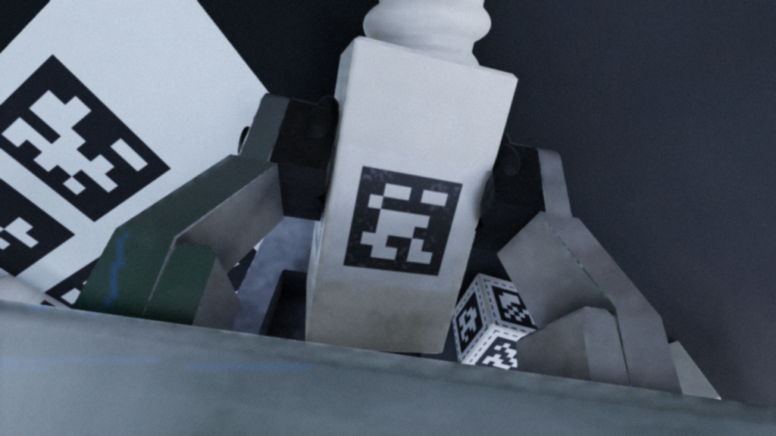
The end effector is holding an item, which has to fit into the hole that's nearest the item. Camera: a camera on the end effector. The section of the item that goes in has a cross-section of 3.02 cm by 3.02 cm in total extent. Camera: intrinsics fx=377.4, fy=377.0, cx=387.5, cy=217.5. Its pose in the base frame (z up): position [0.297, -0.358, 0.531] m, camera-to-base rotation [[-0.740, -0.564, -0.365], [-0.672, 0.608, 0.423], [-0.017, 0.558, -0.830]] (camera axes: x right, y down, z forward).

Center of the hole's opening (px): [329, 320]
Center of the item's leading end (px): [366, 314]
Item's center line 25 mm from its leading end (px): [386, 219]
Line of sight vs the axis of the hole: 40°
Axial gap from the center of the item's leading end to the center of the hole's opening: 7 mm
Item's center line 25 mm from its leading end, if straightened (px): [387, 234]
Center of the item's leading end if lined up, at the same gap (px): [333, 300]
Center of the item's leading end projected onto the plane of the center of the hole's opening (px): [362, 333]

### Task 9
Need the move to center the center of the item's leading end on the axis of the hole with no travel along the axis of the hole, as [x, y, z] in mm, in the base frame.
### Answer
[7.6, 4.5, -2.7]

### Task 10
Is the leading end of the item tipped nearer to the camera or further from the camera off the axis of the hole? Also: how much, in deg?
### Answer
18° nearer

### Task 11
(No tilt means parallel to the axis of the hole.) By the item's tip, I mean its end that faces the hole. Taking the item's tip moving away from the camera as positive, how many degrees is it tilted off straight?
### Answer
-18°

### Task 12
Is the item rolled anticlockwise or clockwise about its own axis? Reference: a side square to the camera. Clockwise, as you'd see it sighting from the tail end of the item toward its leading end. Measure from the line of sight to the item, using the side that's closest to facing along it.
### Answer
Anticlockwise

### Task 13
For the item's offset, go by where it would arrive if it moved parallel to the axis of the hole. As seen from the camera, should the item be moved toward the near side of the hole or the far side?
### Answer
far

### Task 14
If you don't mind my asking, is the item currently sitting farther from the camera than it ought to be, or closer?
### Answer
closer

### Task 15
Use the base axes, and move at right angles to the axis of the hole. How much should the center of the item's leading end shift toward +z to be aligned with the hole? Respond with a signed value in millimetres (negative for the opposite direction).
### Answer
-3

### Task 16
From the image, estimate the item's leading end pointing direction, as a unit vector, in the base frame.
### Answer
[-0.49, 0.82, 0.30]

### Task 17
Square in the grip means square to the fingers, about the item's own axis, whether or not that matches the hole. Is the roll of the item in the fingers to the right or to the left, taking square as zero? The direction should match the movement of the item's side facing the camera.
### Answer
Right

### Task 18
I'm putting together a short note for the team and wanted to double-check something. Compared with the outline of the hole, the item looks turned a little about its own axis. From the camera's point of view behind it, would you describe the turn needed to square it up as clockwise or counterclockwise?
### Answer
Clockwise

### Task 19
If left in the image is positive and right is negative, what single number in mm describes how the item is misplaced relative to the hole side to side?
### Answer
-9 mm

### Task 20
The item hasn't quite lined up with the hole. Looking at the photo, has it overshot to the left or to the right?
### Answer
It has overshot to the right.

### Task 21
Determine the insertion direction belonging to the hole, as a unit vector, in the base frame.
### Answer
[-0.51, 0.86, 0.00]
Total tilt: 18°
